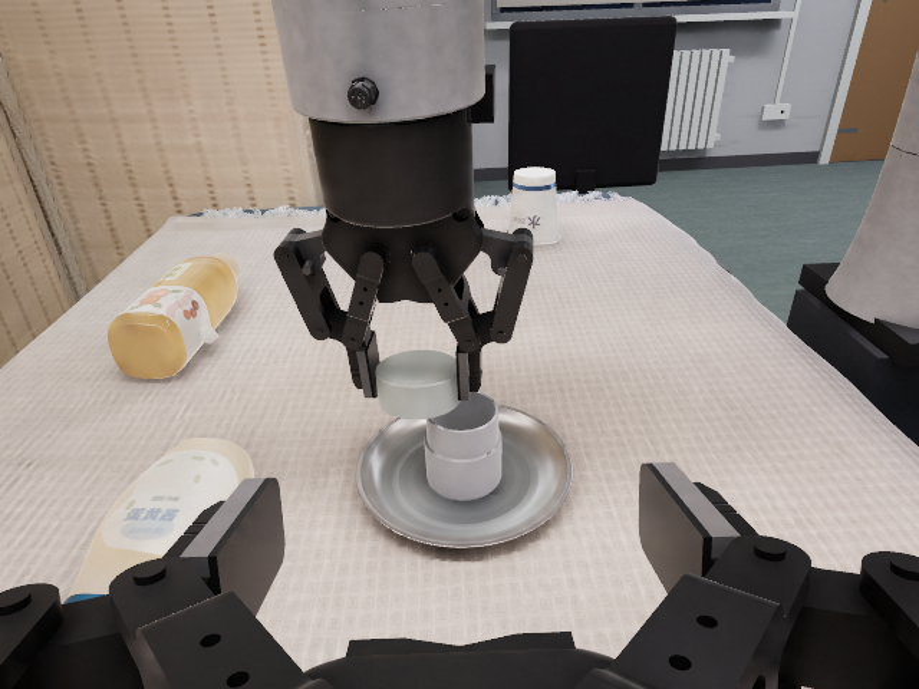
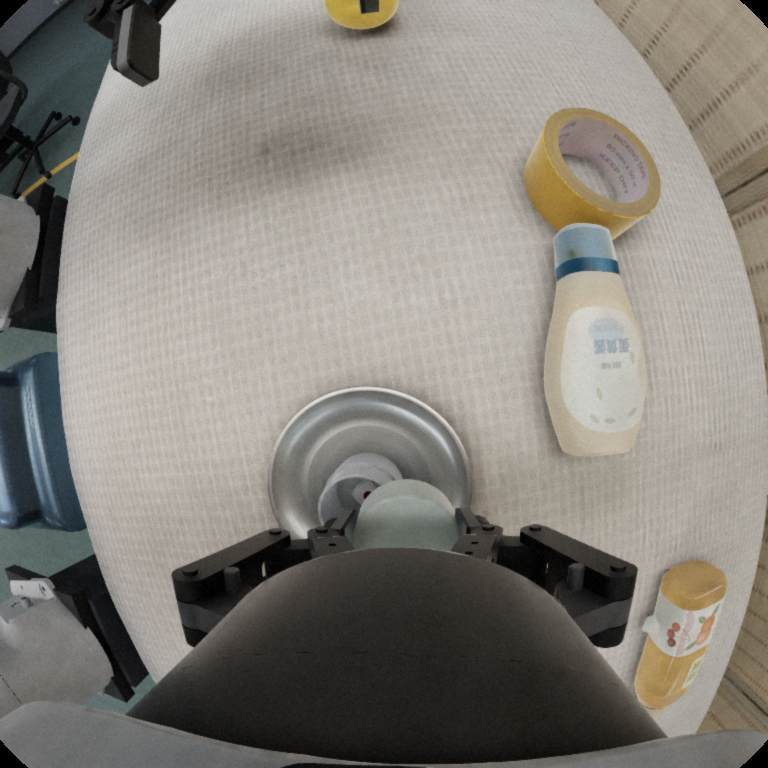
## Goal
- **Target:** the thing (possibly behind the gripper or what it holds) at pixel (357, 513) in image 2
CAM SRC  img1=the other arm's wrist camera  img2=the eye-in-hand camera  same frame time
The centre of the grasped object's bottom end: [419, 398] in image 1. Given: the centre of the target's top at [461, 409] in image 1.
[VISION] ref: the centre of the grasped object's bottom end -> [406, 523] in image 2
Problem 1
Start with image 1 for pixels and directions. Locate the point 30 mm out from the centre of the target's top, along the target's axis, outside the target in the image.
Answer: [460, 368]
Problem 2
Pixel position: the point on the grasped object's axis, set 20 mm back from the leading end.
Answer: [418, 369]
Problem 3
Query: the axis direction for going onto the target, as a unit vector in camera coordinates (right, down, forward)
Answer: [0.03, 0.87, 0.50]
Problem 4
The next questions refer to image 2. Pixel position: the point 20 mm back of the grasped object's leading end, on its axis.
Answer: [406, 542]
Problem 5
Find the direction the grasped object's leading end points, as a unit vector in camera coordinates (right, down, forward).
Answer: [0.06, -0.10, 0.99]
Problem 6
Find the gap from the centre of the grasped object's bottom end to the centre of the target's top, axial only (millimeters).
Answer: 4 mm
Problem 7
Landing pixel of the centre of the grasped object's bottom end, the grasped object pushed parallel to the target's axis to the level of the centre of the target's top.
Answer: [406, 520]
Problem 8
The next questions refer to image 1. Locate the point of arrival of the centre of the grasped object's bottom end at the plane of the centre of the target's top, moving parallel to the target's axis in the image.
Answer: [420, 403]
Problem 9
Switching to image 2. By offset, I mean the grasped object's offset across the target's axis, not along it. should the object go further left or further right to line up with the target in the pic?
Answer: further left
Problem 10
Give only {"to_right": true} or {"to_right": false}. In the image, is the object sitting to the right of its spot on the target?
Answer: {"to_right": true}
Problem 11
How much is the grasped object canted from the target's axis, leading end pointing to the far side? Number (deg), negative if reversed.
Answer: -6
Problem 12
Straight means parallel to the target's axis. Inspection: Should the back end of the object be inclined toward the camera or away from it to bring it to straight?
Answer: The back end should be inclined 6° toward the camera.
